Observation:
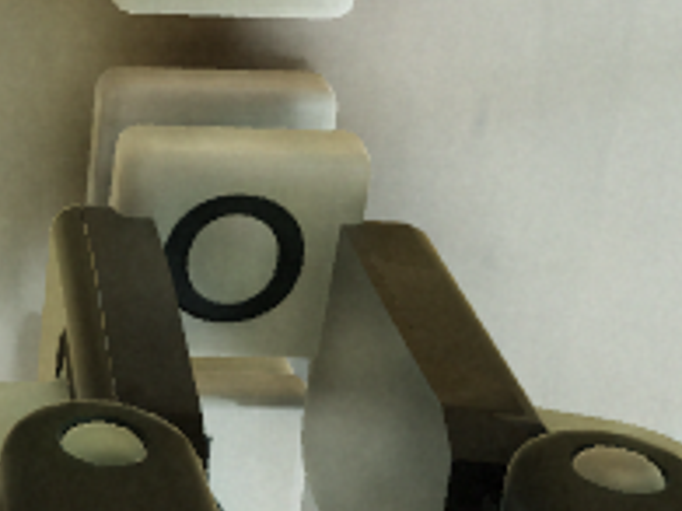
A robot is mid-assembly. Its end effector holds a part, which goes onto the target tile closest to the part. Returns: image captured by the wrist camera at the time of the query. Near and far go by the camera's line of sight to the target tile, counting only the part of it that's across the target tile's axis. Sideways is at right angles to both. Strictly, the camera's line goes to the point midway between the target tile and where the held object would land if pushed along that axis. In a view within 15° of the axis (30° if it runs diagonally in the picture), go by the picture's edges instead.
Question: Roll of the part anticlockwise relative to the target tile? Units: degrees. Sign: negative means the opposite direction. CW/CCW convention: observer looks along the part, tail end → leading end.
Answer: 0

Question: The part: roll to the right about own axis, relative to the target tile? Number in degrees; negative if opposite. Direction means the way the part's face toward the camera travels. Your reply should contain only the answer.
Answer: 0

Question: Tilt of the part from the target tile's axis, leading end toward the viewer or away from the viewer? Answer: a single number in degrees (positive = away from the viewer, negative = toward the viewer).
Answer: -5

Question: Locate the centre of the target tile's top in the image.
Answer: (211, 196)

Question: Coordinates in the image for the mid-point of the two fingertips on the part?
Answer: (220, 322)

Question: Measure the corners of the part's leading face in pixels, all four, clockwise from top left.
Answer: (117, 122), (365, 129), (328, 333), (94, 327)

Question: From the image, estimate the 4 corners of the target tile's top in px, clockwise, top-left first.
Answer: (103, 85), (343, 91), (315, 303), (84, 297)

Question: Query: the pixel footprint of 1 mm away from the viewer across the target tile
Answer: 11.0

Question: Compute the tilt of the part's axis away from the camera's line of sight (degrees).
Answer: 34°

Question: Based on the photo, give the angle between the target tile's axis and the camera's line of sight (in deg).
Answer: 28°

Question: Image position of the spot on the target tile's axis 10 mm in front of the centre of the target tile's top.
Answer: (233, 253)

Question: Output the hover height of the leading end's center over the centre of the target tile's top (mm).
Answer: 6 mm

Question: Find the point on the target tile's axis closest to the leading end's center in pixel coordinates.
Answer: (224, 231)

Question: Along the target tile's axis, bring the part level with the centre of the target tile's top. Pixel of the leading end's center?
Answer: (212, 196)
